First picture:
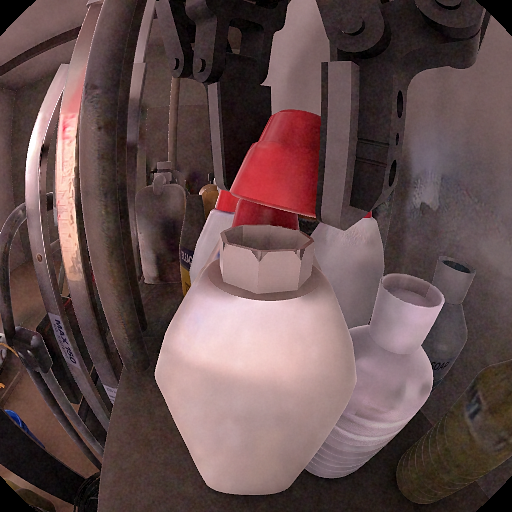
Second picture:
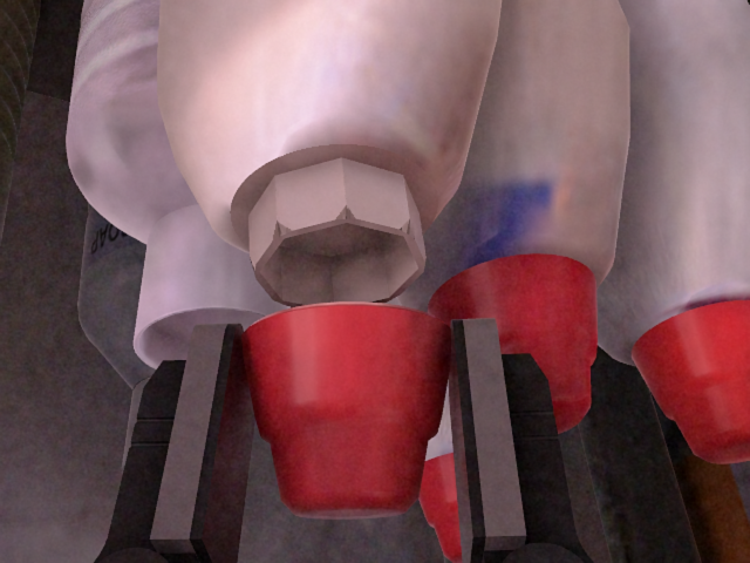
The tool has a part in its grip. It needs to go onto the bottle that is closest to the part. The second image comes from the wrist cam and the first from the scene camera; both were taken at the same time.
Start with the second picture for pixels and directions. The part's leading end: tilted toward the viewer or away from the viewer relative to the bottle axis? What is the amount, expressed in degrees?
10 degrees toward
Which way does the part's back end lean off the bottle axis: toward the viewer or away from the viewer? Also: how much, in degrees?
10 degrees away
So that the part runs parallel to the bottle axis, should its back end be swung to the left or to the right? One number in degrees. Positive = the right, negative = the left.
4
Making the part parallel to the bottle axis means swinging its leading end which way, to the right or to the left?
Left
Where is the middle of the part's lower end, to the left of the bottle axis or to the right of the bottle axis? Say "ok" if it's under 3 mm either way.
ok
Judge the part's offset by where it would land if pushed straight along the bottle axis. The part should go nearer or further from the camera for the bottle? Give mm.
Nearer, 8 mm.
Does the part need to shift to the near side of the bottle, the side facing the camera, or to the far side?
near
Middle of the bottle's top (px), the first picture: (266, 235)
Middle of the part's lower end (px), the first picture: (284, 206)
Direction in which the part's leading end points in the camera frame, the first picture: [-0.22, 0.93, 0.30]
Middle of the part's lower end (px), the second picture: (347, 336)
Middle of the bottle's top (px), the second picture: (340, 269)
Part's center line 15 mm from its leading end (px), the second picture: (349, 427)
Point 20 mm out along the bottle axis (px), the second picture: (351, 382)
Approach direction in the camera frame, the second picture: [-0.10, -0.85, 0.52]
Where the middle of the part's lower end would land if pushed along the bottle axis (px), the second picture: (344, 294)
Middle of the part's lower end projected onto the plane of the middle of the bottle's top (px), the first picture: (282, 231)
